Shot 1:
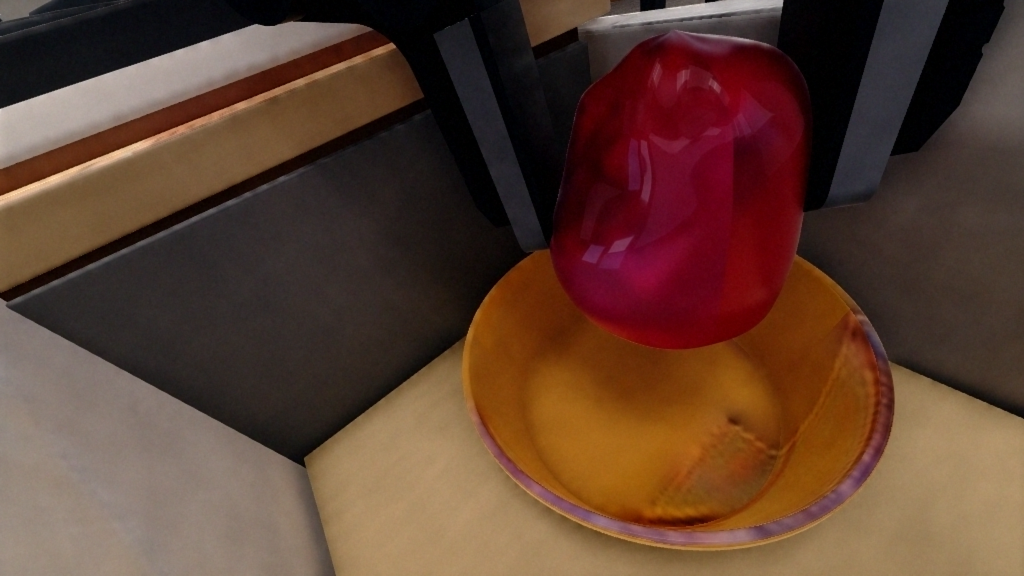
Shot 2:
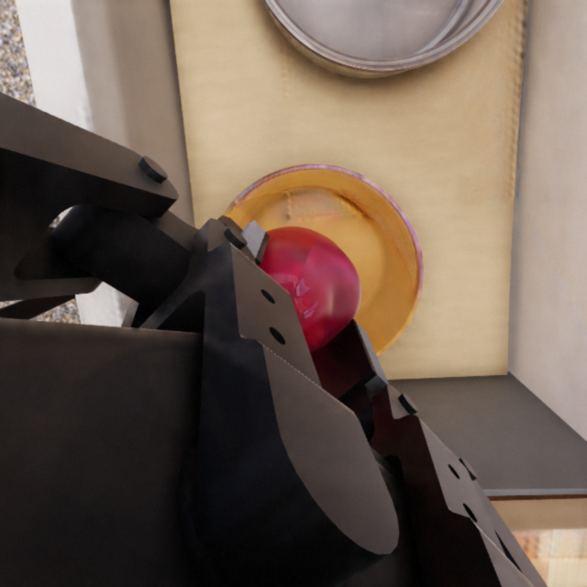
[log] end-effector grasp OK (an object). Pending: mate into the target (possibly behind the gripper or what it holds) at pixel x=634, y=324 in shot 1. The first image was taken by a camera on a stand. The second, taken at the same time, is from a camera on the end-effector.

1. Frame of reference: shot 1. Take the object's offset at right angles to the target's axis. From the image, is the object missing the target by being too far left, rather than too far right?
No
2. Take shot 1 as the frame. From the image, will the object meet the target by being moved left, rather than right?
Yes
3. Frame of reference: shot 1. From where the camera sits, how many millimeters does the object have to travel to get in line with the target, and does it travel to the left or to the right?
4.7 mm, to the left
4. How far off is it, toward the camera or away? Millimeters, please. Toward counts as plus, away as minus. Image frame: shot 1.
-6.5 mm
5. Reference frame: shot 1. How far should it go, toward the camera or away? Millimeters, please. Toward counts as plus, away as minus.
+6.5 mm
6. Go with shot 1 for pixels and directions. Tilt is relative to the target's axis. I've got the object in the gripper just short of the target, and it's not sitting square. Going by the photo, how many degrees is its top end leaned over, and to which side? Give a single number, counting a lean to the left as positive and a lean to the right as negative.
-3°
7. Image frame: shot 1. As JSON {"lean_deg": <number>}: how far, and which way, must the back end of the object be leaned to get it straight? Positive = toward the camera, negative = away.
{"lean_deg": 4}
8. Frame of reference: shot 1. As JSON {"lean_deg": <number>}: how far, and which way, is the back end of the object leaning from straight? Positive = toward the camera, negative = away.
{"lean_deg": -4}
